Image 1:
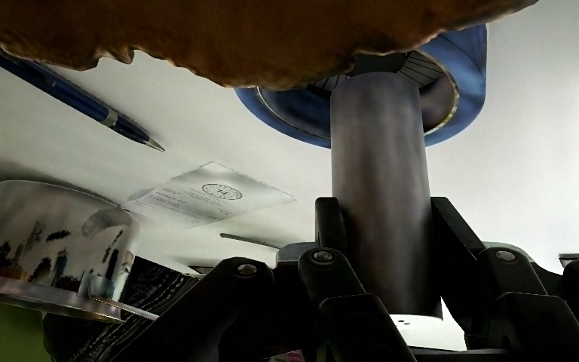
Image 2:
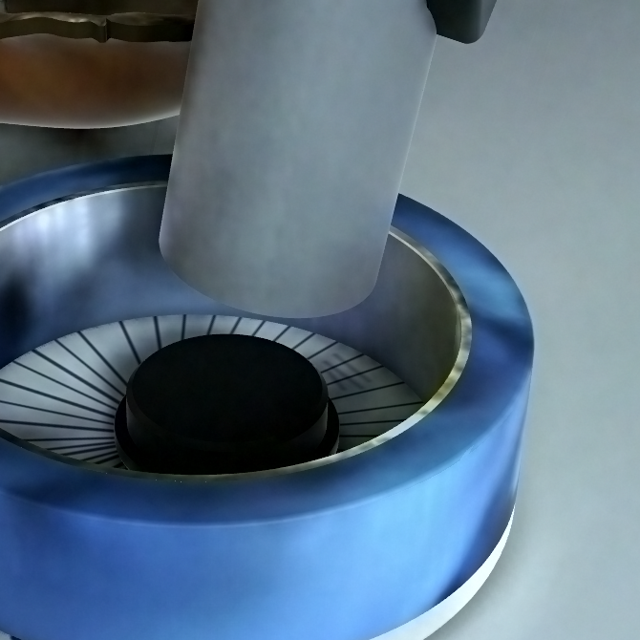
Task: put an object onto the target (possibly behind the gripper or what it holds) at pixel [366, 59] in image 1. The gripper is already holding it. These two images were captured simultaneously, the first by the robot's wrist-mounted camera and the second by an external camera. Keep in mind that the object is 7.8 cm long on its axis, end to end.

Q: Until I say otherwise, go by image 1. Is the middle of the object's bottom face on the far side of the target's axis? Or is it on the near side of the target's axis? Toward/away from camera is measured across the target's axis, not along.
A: near side

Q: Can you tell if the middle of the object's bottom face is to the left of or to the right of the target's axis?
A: right

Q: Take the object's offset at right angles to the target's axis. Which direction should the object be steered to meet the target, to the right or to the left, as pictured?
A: It should be steered to the left.

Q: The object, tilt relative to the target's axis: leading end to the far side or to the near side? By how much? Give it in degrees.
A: far side, 1°

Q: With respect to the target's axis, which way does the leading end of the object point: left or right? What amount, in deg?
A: left, 9°
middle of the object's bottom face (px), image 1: (374, 98)
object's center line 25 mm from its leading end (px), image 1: (378, 161)
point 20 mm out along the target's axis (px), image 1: (360, 104)
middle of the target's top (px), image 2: (227, 386)
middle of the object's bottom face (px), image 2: (268, 254)
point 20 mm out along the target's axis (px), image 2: (228, 268)
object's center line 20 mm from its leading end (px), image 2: (294, 130)
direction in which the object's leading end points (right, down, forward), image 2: [-0.19, 0.78, 0.60]
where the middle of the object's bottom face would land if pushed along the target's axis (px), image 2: (266, 371)
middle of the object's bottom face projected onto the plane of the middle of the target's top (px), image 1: (379, 52)

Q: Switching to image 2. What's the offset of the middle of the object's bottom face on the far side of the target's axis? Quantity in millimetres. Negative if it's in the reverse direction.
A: 4.0

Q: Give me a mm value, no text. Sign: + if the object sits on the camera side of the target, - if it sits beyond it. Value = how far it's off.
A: -4.0
